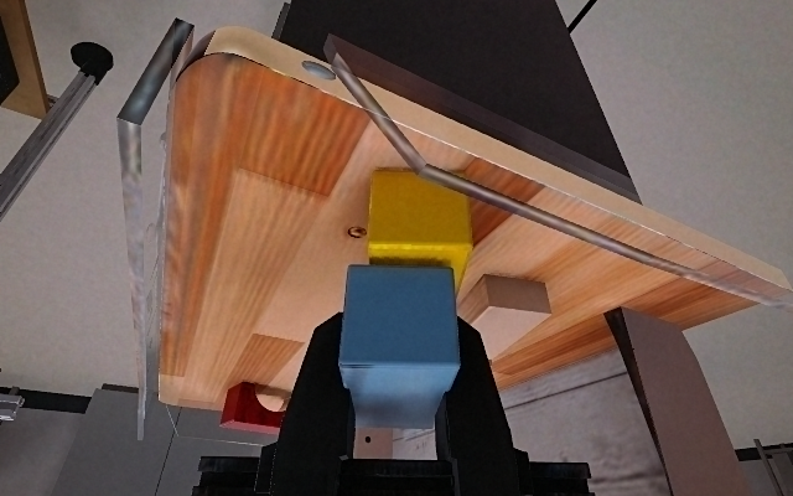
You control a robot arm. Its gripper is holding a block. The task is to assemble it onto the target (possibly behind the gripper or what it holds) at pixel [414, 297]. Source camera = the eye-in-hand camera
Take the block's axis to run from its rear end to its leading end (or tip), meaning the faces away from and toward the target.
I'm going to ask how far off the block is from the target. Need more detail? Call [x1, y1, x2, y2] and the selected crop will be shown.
[300, 210, 550, 460]
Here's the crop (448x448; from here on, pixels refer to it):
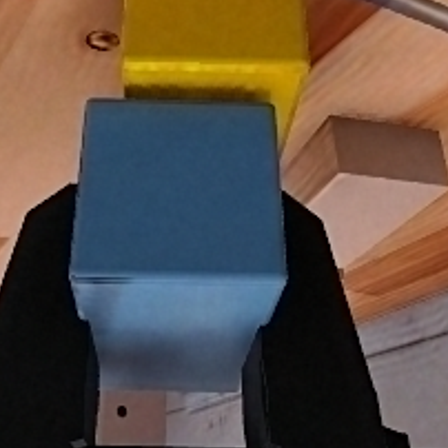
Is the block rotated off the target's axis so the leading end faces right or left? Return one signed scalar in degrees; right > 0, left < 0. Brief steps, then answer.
Leading end at [174, 188]
20 mm back along its center line: [173, 295]
If it were straight, that would be at [172, 297]
The difference has a component of 0.7 px right
At about 5.92 px/mm, that's 0.7 / 5.92 = 0.1 mm
Its rear end leans asin(0.1 / 20) = 0° that way
Answer: 0
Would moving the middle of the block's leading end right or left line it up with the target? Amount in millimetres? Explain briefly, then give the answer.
Leading end at [174, 188], target at [205, 157]
Gap along the axis ≈ 3.8 mm
Pushed straight on, it lands at [174, 170]
Its miss has a component of 30.3 px left
Scale that way ≈ 5.41 px/mm
Offset = 30.3 / 5.41 = 5.6 mm
Answer: right, 5.6 mm
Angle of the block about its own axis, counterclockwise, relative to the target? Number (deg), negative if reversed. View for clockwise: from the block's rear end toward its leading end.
-1
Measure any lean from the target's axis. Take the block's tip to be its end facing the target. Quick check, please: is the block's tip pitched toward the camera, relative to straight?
No
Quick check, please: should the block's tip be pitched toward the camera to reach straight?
Yes
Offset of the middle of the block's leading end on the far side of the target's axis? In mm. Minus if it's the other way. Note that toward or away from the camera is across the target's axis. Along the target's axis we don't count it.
5.1
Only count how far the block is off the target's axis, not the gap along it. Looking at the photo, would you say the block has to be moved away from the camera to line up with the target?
No
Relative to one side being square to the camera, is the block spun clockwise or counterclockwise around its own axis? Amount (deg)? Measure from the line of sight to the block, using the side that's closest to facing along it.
clockwise, 2 degrees
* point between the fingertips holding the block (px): [174, 212]
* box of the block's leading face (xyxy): [85, 94, 276, 254]
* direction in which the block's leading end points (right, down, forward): [0.01, -0.80, 0.60]
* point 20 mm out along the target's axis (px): [206, 265]
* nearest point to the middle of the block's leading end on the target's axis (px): [205, 177]
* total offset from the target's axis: 7.5 mm
